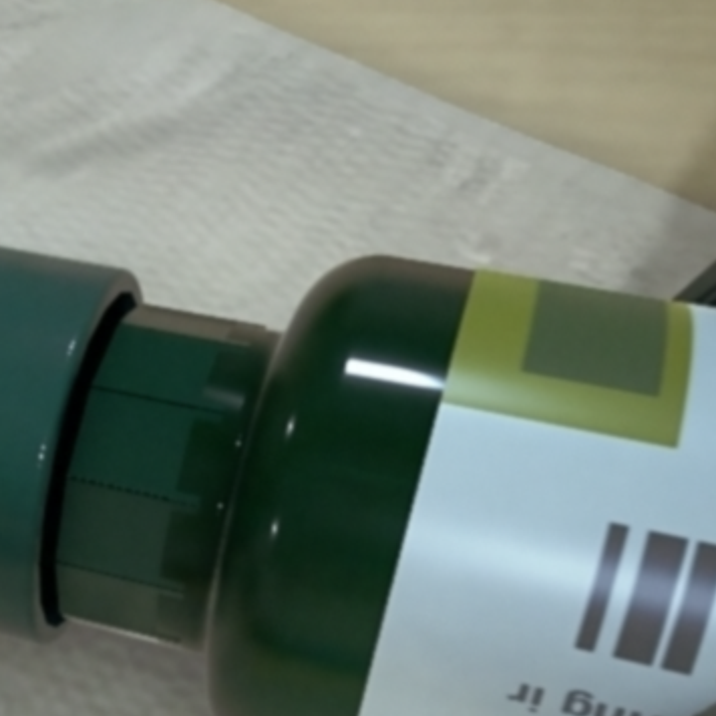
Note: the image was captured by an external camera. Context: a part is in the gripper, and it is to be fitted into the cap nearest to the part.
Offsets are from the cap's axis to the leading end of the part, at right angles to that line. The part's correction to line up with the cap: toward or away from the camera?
Toward
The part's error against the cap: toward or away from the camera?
Away
